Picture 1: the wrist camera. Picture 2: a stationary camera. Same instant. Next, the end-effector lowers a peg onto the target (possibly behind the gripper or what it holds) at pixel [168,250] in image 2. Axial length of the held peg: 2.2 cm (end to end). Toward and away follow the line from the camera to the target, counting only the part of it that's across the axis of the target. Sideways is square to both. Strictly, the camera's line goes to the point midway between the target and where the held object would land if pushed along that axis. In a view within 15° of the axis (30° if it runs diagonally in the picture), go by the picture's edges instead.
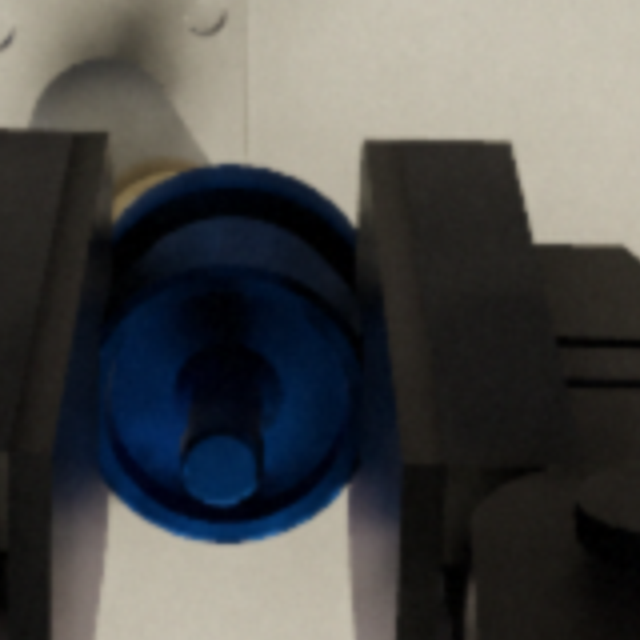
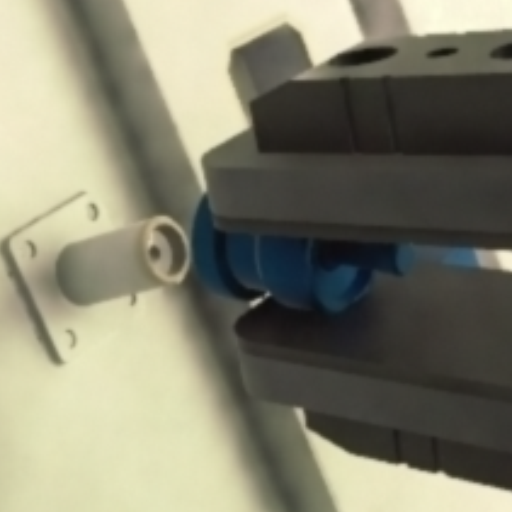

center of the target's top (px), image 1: (166, 239)
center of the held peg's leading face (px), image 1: (235, 294)
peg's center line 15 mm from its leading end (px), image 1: (228, 407)
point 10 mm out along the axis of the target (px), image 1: (211, 323)
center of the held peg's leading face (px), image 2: (230, 233)
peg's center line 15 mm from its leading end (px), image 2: (345, 248)
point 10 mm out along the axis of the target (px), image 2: (232, 234)
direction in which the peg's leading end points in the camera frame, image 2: [-0.71, -0.11, 0.70]
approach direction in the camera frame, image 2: [-0.69, 0.17, 0.70]
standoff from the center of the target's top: 11.8 mm
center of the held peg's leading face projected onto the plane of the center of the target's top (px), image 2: (153, 252)
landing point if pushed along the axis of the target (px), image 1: (180, 197)

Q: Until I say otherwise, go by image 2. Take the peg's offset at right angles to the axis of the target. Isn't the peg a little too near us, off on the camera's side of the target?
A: Yes

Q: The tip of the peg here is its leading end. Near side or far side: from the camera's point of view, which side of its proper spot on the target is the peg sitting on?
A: Near side

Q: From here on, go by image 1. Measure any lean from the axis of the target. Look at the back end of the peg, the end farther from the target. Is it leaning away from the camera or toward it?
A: Toward it

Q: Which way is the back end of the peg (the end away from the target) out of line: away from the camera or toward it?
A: Toward it
